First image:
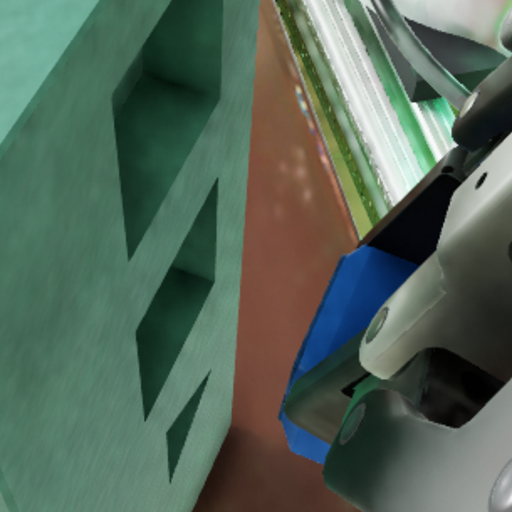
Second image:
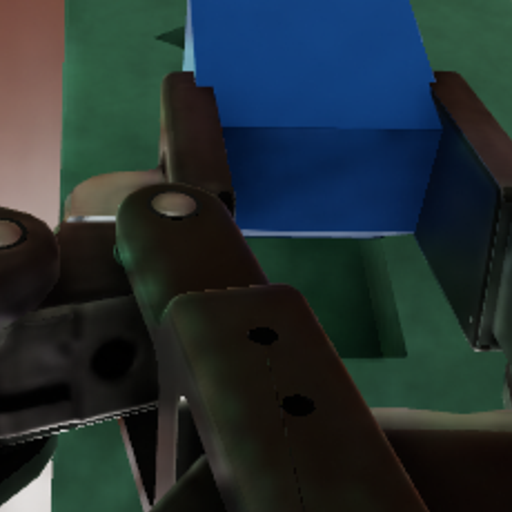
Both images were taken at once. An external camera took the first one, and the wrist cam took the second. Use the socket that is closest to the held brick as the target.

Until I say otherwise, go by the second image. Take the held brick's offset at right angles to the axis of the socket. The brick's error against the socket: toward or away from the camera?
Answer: Toward
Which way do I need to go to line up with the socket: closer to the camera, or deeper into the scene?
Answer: Deeper into the scene.
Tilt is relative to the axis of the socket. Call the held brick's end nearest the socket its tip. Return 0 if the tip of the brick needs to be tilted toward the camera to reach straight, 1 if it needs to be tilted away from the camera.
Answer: 1
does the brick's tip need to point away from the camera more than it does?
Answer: yes
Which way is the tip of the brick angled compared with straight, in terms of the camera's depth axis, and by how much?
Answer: Toward the camera, 3°
